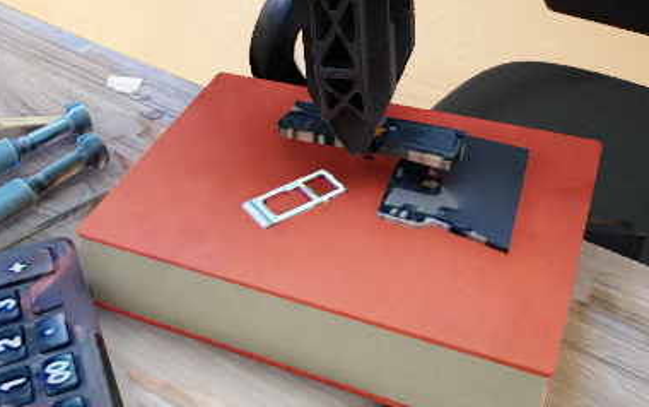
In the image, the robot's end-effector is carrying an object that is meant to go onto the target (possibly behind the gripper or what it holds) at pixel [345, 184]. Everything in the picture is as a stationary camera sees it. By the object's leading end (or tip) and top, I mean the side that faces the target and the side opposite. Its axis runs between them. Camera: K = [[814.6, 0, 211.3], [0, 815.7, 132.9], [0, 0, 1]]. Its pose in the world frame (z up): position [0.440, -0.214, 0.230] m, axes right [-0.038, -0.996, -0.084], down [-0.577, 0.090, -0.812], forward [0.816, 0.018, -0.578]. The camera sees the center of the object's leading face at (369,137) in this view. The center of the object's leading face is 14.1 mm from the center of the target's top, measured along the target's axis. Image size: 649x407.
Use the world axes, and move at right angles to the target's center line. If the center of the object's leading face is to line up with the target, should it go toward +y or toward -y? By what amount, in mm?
+y, 9.9 mm

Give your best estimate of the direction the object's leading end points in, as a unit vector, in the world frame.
[-0.02, 0.01, -1.00]

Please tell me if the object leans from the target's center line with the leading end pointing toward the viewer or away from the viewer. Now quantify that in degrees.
Toward, 1.3°

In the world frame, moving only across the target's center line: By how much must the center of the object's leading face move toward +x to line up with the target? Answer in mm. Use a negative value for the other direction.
-8.8

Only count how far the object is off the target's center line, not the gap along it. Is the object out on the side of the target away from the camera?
Yes

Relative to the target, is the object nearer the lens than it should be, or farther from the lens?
Farther

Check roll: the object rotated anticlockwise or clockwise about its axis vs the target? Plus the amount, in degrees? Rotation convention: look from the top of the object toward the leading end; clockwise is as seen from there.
Anticlockwise, 1.1°

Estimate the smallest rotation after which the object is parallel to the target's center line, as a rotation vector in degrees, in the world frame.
[-1, -1, 0]

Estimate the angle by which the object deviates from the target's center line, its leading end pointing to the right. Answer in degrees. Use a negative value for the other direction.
-0.5

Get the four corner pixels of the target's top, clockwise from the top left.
(217,69), (603,140), (560,377), (72,232)

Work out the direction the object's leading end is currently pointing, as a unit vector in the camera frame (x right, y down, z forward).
[0.07, 0.82, 0.56]

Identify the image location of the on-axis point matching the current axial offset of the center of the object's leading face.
(346,154)

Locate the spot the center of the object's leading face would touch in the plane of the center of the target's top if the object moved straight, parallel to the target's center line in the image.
(368,167)

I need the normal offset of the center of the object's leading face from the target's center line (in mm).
13.2 mm
